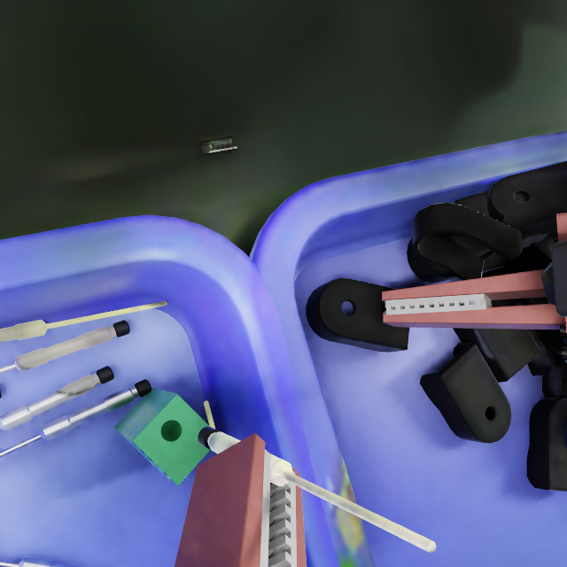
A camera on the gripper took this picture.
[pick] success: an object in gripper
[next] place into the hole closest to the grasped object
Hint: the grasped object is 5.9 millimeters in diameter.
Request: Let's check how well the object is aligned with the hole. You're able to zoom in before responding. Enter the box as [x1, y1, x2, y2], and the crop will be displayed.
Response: [140, 380, 240, 480]
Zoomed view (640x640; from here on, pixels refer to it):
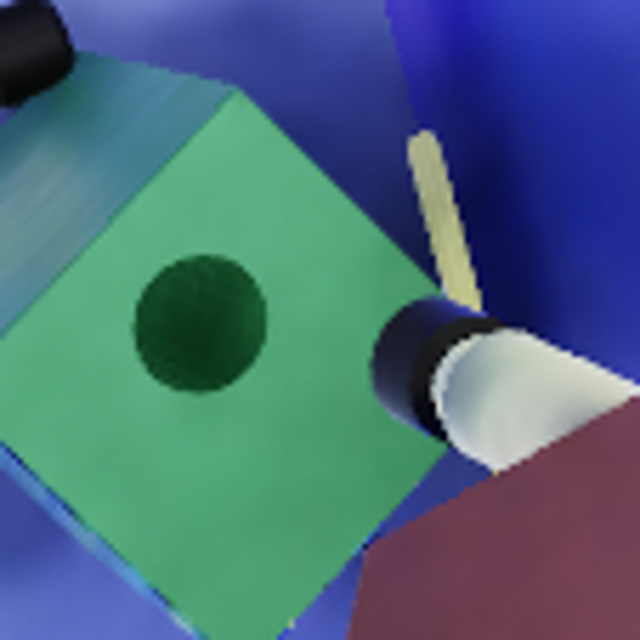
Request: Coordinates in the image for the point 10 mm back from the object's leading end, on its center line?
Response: (520, 406)
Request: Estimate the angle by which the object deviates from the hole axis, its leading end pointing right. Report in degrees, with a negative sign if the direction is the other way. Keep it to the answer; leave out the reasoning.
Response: -10
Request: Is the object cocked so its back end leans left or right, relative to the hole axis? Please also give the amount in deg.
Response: Right, 10°
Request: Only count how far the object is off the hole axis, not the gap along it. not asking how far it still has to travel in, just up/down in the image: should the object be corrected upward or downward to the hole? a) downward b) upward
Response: a
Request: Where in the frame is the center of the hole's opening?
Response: (200, 324)
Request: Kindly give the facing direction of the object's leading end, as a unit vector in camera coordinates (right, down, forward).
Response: [-0.54, 0.00, 0.84]
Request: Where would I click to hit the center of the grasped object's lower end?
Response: (421, 357)
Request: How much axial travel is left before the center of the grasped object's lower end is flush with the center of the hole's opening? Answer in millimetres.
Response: Can't tell exactly when looking along the axis: about 11 to 33 mm. A side view would help.
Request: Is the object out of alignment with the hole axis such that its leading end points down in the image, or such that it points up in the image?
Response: Up
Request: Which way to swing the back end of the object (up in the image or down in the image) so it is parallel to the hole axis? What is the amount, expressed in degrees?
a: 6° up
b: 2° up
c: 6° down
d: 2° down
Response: a
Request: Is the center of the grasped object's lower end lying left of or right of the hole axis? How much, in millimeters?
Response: Right, 4.6 mm
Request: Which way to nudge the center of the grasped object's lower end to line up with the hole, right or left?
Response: Left
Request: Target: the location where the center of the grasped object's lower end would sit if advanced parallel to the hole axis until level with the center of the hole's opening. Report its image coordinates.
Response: (288, 300)
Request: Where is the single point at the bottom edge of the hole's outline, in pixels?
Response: (199, 394)
